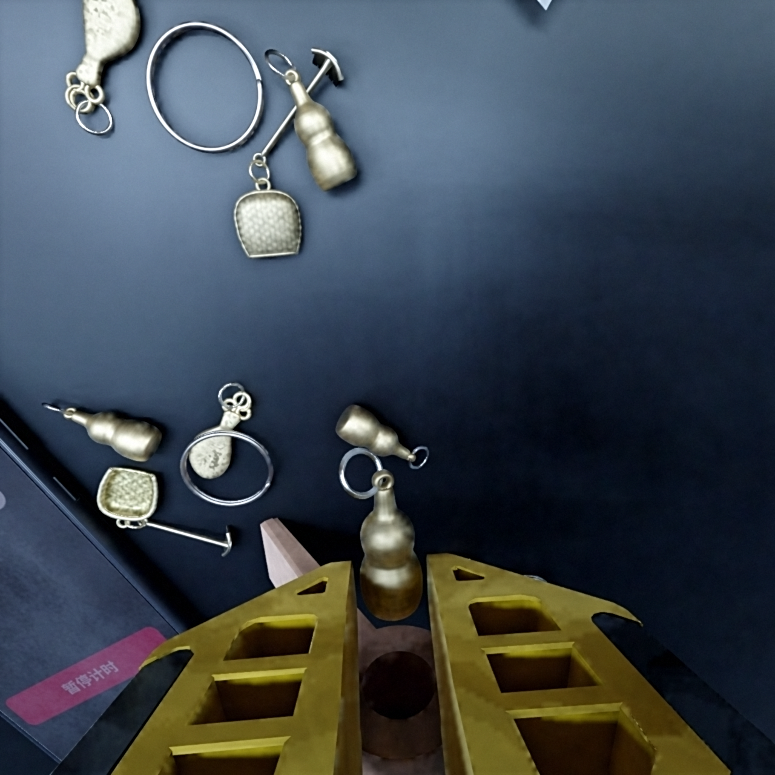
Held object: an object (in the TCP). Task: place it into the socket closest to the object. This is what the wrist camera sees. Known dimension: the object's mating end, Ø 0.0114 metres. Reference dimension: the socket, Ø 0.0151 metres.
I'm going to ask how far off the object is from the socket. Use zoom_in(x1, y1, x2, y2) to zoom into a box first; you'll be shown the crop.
zoom_in(140, 365, 550, 775)
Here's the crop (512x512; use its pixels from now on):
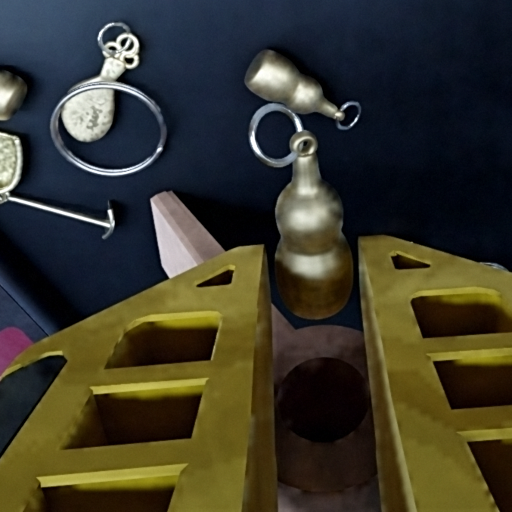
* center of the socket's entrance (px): (323, 396)
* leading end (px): (316, 296)
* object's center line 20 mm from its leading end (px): (306, 178)
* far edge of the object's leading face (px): (314, 271)
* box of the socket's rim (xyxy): [277, 357, 369, 441]
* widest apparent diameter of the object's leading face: 71 px
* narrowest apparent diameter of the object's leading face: 52 px
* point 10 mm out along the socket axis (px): (319, 349)
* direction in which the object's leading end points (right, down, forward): [0.07, 0.95, 0.30]
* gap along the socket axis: 23.1 mm
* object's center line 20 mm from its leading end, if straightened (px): (308, 179)
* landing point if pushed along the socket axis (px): (324, 411)
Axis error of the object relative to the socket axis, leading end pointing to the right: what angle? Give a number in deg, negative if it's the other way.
0.6
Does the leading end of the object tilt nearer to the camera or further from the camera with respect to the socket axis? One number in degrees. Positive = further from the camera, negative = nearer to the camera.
-0.9
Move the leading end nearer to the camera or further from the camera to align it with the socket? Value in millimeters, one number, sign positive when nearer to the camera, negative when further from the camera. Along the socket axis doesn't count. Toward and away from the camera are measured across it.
-2.6
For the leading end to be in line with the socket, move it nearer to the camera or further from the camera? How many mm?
2.6 mm further
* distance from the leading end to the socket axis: 2.6 mm
